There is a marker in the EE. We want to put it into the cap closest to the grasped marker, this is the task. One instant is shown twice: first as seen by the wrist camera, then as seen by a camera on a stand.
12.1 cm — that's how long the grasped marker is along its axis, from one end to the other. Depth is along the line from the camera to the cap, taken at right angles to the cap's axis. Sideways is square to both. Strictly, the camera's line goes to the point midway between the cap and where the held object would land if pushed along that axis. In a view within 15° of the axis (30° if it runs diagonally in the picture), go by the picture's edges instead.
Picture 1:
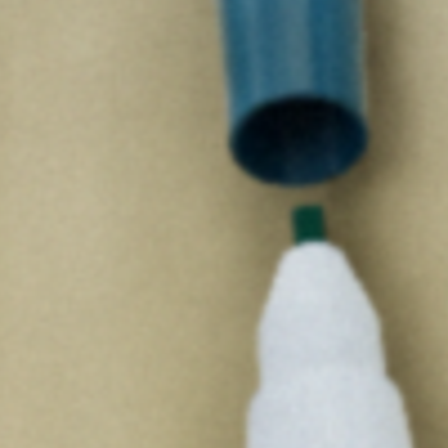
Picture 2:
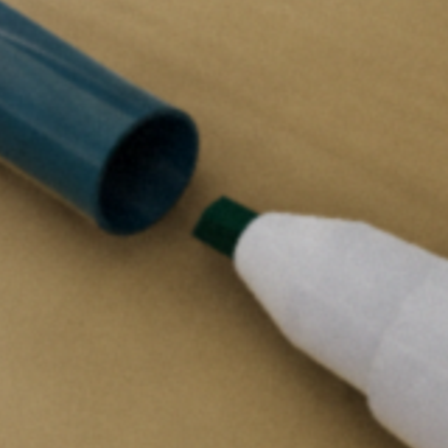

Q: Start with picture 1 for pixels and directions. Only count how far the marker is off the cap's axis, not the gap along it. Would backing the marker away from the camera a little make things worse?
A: Yes
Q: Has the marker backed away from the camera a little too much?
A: Yes
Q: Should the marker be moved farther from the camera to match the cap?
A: No
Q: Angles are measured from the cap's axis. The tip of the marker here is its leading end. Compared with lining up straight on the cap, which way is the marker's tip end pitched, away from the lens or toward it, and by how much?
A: Away from the lens, 3°
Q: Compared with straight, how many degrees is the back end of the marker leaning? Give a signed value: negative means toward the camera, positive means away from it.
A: -3°
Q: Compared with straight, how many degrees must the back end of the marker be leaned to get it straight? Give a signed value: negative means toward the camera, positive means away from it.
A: +3°
